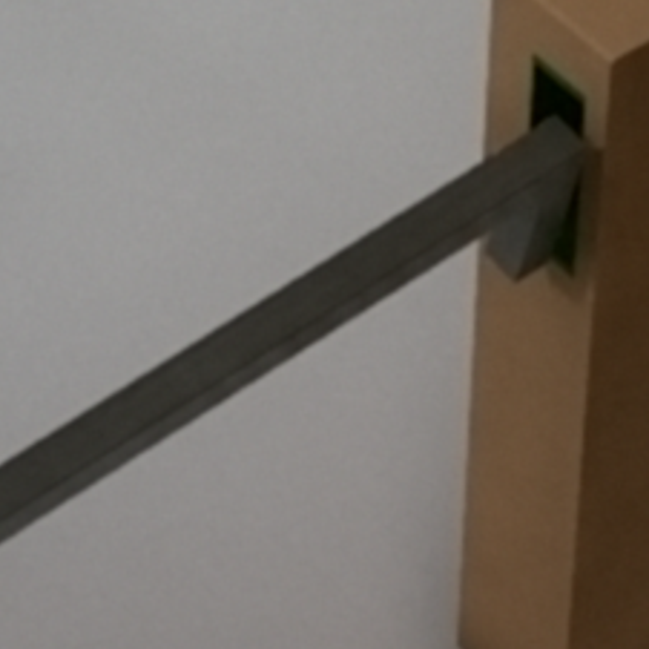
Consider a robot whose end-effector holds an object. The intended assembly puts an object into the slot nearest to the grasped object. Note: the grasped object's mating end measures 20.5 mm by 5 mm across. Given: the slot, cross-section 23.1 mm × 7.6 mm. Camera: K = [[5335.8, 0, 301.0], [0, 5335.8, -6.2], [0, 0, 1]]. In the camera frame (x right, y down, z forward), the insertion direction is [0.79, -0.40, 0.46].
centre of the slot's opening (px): [553, 166]
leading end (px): [553, 188]
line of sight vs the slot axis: 61 degrees
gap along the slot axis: 2 mm
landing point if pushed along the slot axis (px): [565, 182]
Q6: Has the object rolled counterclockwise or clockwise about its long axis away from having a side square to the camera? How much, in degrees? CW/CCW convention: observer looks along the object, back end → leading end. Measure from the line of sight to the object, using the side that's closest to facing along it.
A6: counterclockwise, 22 degrees
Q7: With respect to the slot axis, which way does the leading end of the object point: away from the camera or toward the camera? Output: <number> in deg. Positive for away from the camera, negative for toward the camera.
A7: 1
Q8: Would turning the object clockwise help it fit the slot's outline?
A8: No.
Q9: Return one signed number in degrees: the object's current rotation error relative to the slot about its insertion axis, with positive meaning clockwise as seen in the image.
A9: 13
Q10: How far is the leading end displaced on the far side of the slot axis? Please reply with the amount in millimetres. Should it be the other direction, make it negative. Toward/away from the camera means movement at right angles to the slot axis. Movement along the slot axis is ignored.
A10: -1
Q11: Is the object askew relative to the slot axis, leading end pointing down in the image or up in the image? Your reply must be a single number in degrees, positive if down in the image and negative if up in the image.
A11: -3
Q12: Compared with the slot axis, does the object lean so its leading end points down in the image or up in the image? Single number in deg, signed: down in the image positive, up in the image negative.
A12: -3
